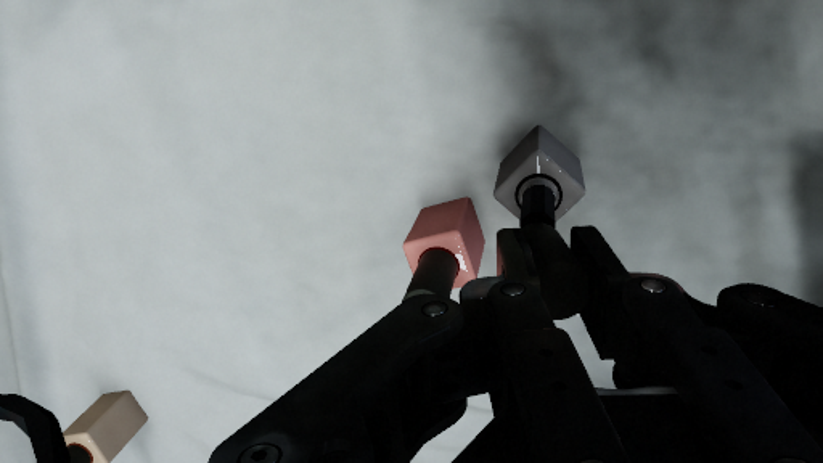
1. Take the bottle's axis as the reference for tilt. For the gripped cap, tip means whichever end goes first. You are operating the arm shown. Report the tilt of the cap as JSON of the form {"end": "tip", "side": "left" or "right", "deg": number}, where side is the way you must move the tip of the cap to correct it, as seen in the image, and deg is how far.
{"end": "tip", "side": "right", "deg": 10}
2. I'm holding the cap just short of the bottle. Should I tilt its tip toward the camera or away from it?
Toward the camera.
